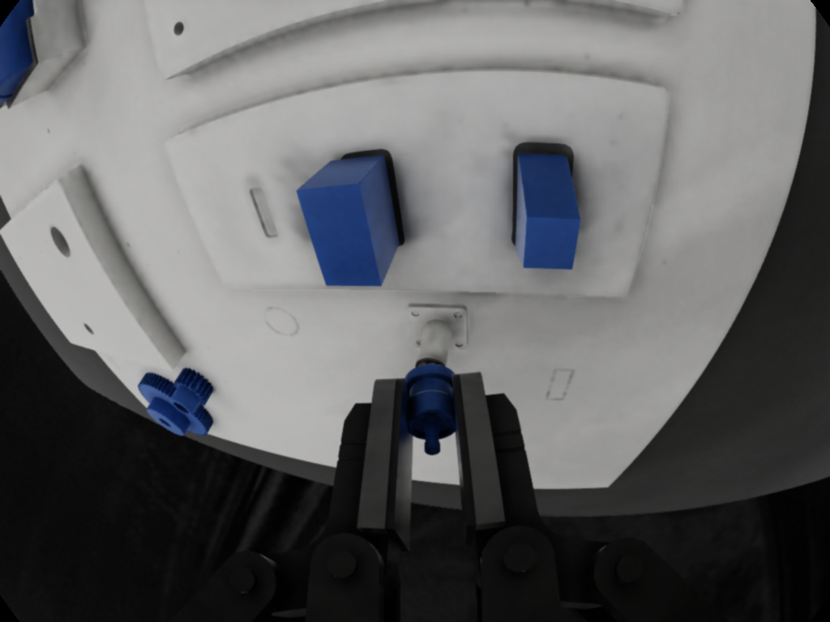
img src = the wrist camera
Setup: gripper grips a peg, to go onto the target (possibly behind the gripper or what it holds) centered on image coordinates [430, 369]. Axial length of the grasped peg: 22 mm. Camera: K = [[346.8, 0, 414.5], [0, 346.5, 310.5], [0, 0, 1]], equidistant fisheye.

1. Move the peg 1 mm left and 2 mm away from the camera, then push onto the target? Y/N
No. That move goes the wrong way. Tilt the peg's back end 9° left and 7° away from the camera, pivoting on its leading end. Move the peg 1 mm left and 2 mm toward the camera. Then guide it straight on.
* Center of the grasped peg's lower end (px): [430, 381]
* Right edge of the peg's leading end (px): [456, 382]
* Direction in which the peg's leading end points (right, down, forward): [0.01, -0.60, 0.80]
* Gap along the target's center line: 3 mm
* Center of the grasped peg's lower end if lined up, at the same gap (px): [428, 377]
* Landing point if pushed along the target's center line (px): [432, 373]
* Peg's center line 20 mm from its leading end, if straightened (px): [417, 447]
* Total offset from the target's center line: 2 mm
